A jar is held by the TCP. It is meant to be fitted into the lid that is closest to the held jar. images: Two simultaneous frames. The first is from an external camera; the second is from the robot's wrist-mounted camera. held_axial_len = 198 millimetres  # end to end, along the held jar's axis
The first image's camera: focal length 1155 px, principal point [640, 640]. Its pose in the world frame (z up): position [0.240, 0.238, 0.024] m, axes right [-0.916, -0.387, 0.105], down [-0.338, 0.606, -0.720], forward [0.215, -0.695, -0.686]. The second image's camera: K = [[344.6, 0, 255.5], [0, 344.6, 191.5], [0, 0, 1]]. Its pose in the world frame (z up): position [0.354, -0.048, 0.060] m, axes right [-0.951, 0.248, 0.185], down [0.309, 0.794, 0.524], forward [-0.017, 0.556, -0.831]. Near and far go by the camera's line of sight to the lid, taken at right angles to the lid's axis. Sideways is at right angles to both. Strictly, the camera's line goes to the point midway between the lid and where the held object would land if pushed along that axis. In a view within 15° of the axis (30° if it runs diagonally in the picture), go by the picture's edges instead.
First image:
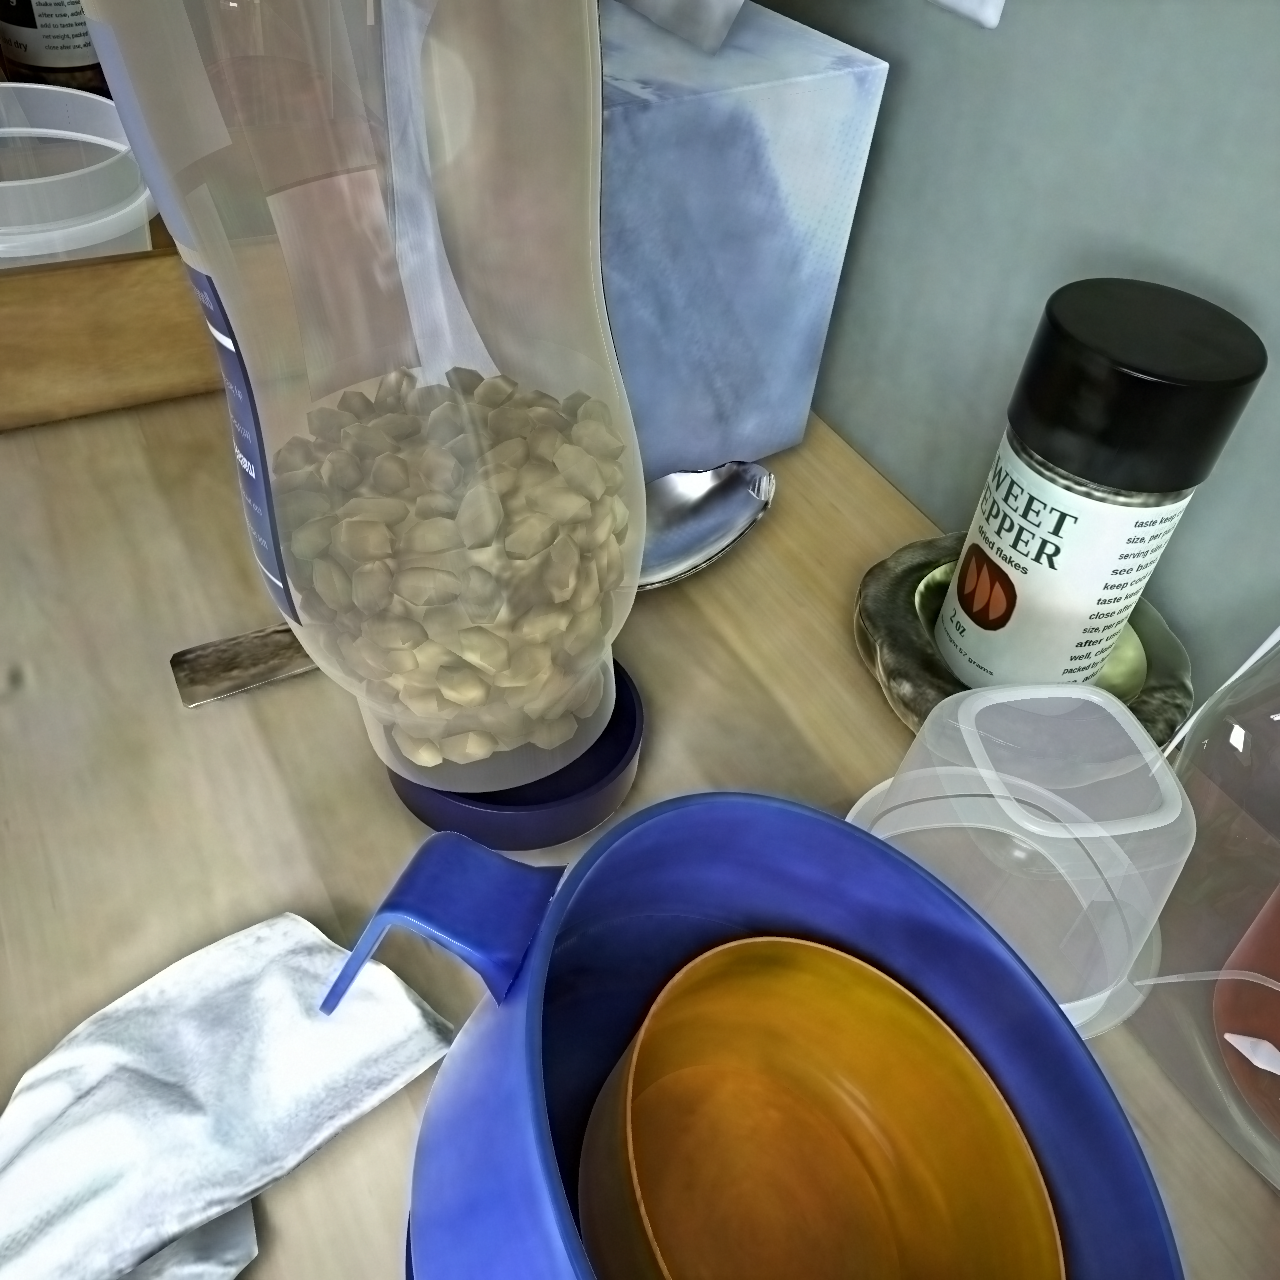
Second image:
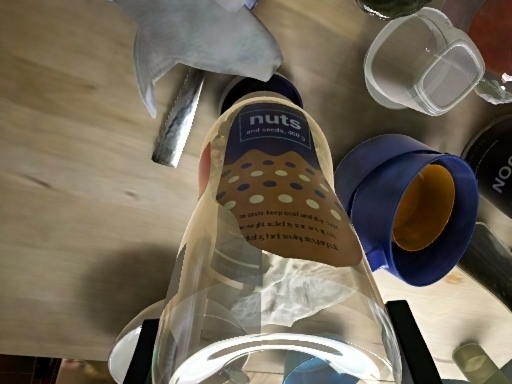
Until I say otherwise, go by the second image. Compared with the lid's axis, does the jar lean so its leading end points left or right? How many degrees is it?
10° right
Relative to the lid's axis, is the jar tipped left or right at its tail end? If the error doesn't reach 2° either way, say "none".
Left
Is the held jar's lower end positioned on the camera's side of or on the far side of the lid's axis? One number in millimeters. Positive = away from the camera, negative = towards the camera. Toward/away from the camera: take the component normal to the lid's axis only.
6
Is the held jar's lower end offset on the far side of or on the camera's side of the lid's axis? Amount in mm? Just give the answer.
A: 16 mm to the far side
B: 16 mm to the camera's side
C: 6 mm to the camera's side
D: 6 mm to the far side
D
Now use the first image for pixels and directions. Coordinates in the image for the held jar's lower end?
[492, 702]
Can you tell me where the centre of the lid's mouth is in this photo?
[515, 709]
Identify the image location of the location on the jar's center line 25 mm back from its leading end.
[477, 622]
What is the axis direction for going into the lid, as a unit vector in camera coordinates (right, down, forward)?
[-0.10, 0.72, 0.69]
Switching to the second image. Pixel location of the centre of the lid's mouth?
[262, 116]
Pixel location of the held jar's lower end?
[263, 129]
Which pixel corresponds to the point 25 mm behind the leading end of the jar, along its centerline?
[263, 143]
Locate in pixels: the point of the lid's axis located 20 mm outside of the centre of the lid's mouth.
[268, 125]
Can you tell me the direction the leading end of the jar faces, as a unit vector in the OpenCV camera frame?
[0.00, -0.56, 0.83]
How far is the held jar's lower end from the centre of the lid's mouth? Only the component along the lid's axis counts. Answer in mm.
8 mm
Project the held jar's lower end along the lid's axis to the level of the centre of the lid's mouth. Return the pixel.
[261, 125]
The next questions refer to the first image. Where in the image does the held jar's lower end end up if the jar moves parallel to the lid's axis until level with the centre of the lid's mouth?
[491, 723]
